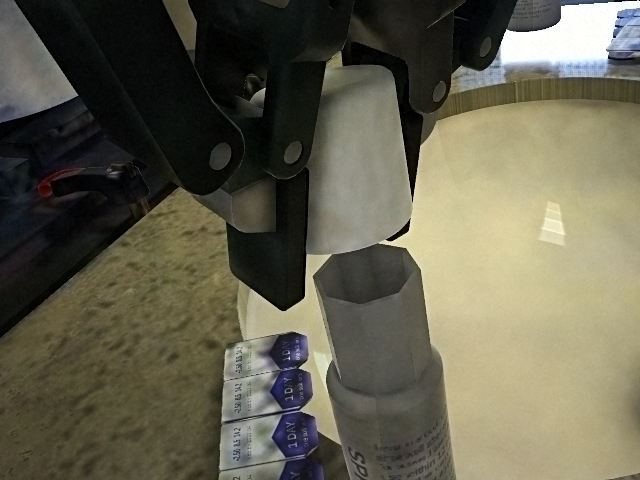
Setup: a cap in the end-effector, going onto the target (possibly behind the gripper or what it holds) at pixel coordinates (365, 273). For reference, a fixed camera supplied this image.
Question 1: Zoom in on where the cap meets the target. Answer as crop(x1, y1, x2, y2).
crop(200, 50, 530, 380)
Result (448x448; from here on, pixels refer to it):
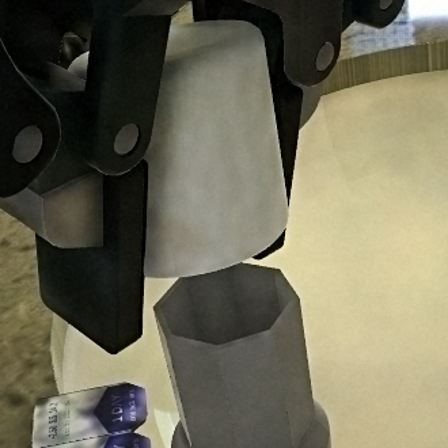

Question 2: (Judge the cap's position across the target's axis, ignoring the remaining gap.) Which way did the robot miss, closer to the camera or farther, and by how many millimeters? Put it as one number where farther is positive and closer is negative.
-5 mm

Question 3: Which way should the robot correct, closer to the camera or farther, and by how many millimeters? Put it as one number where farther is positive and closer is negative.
+5 mm
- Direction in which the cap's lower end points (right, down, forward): [0.19, 0.89, 0.41]
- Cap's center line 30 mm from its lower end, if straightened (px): (166, 89)

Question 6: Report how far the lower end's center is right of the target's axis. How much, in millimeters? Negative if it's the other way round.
-3

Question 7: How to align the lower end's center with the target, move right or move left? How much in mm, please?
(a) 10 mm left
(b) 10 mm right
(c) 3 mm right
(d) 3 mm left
c

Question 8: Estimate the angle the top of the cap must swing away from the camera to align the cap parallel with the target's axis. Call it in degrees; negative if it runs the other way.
-7.9
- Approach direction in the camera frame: [0.19, 0.83, 0.53]
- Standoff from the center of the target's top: 20 mm
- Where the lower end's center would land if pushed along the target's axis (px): (213, 320)
